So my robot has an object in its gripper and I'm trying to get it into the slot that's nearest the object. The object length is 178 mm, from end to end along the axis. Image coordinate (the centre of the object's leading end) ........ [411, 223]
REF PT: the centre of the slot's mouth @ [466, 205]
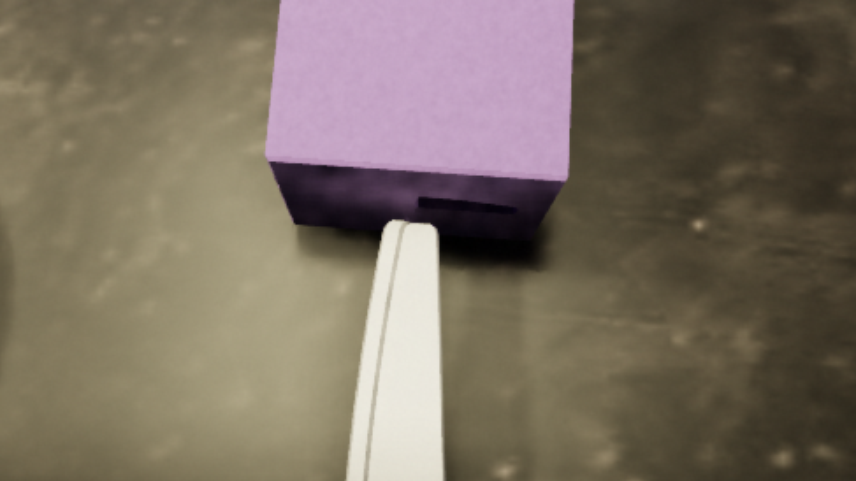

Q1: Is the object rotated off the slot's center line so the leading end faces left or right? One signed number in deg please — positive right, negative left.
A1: 0
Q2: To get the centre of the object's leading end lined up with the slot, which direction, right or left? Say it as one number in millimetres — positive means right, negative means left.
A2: 7.0
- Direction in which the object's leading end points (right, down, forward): [0.07, -0.96, 0.26]
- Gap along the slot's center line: 2.6 mm
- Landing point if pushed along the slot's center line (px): [412, 204]
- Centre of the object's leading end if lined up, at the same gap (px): [465, 225]
